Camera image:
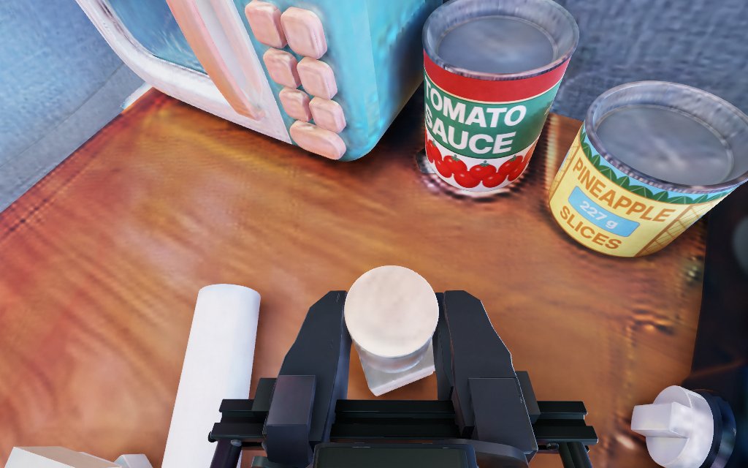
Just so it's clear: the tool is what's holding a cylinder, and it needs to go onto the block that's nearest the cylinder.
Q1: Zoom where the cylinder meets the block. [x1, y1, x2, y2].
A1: [310, 260, 470, 420]
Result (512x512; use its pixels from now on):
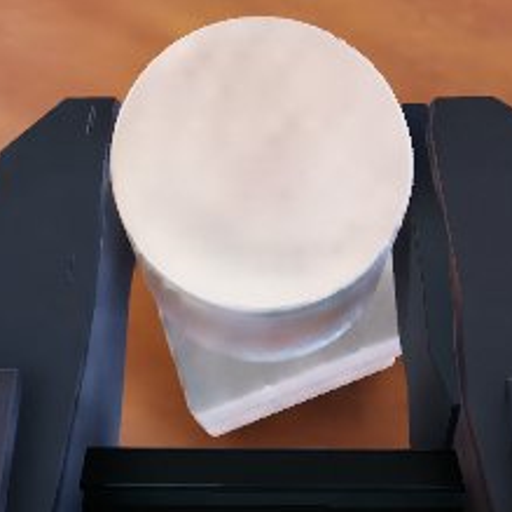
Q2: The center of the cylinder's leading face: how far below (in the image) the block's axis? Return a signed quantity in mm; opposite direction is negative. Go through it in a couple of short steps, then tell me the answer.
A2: Leading end at (260,231), block at (268,256)
Gap along the axis ≈ 11.2 mm
Pushed straight on, it lands at (266,254)
Its miss has a component of 2.3 px toward the top of the picture
Scale that way ≈ 7.88 px/mm
Offset = 2.3 / 7.88 = 0.3 mm
Final answer: -0.3
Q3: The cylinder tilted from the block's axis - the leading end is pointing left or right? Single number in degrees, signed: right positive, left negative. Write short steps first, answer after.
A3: Leading end at (260,231)
20 mm back along its center line: (260,181)
If it were straight, that would be at (248,181)
The difference has a component of 12.3 px right
At about 9.43 px/mm, that's 12.3 / 9.43 = 1.3 mm
Its tail end leans asin(1.3 / 20) = 4° that way, so its leading end points left
Final answer: -4
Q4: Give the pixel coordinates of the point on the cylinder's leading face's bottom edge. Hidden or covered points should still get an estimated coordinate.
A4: (264,363)
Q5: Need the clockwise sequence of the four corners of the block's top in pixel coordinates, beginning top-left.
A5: (119,194), (337,111), (430,324), (191,420)
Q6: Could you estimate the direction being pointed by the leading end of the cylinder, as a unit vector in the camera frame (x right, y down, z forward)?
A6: [0.04, 0.50, 0.87]
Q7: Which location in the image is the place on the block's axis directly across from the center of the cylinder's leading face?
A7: (263,233)
